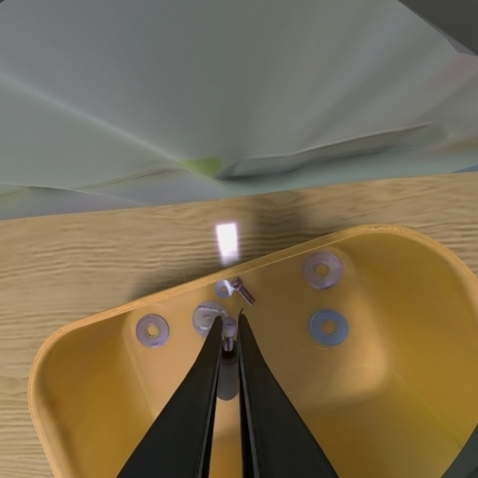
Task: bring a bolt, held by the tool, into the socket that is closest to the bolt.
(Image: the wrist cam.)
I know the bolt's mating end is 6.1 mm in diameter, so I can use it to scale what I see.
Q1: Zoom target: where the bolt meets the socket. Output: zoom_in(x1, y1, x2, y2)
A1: zoom_in(180, 290, 280, 390)
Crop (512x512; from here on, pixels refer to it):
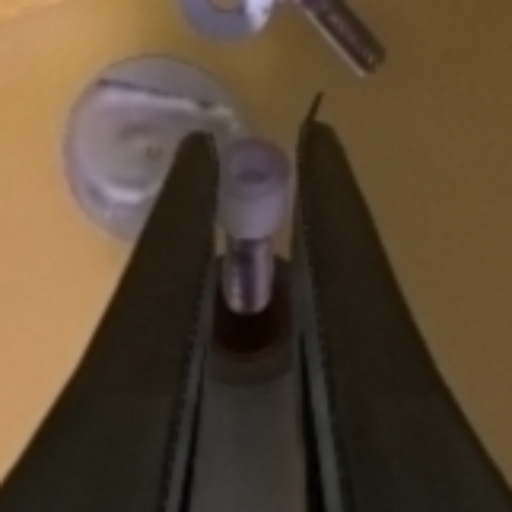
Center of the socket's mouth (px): (246, 312)
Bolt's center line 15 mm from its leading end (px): (250, 210)
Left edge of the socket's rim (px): (204, 312)
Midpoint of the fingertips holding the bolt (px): (257, 161)
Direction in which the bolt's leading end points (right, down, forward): [-0.05, 0.93, 0.36]
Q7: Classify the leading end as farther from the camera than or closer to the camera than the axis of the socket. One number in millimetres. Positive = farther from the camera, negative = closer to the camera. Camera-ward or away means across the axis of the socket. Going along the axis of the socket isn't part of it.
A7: 0.0
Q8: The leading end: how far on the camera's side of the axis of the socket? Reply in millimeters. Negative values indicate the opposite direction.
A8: 0.0
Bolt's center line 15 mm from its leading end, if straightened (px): (250, 196)
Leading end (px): (247, 291)
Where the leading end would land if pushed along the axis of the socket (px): (246, 312)
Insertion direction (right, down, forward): [-0.04, 0.97, 0.24]
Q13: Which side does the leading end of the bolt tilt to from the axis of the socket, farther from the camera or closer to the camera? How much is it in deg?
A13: 7.6 deg farther
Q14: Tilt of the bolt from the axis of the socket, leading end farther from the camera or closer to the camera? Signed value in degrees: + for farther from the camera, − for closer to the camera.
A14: 7.6
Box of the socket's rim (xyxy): [204, 274, 287, 353]
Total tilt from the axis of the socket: 7.6 deg
